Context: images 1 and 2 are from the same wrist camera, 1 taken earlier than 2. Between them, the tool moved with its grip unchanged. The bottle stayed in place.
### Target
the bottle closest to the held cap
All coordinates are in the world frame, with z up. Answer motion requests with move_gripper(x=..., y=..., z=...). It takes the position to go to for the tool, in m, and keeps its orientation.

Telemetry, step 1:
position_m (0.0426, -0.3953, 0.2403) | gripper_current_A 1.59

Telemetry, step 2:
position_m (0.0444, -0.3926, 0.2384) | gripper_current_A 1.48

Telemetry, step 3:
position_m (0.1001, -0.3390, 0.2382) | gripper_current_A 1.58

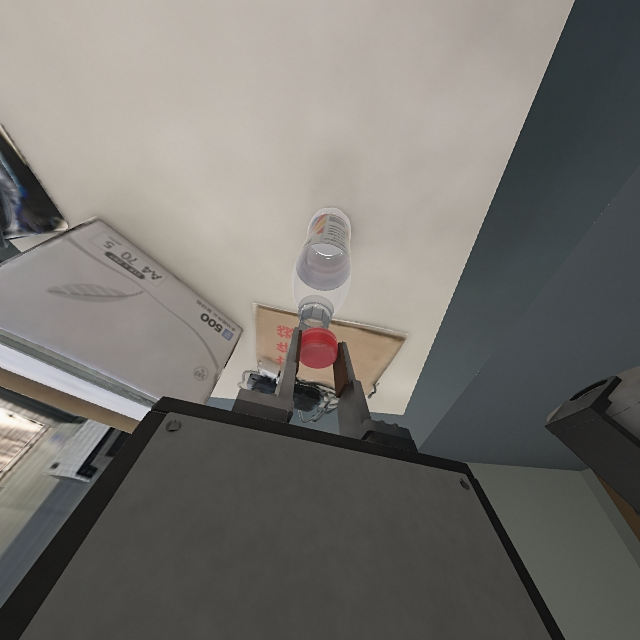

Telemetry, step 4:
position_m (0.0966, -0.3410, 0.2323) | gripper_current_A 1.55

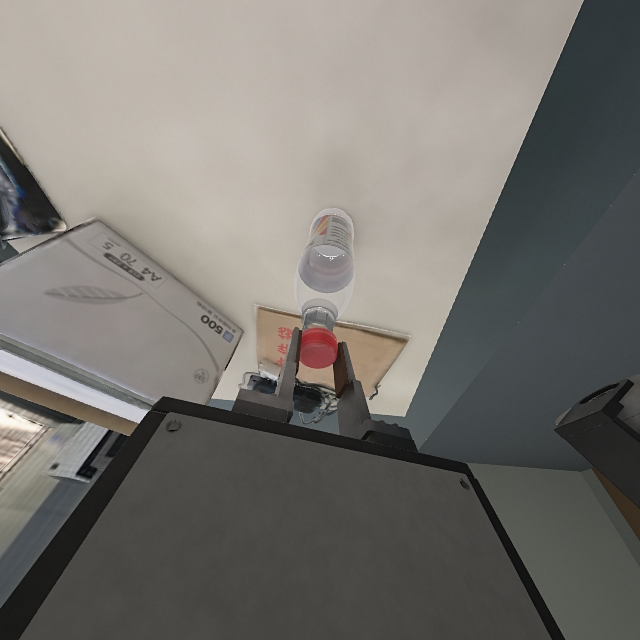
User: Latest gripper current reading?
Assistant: 1.55 A
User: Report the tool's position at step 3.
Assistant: (0.1001, -0.3390, 0.2382)
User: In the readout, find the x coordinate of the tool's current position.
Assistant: 0.0966
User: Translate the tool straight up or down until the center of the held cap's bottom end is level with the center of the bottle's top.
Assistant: move_gripper(x=0.0966, y=-0.3410, z=0.2270)
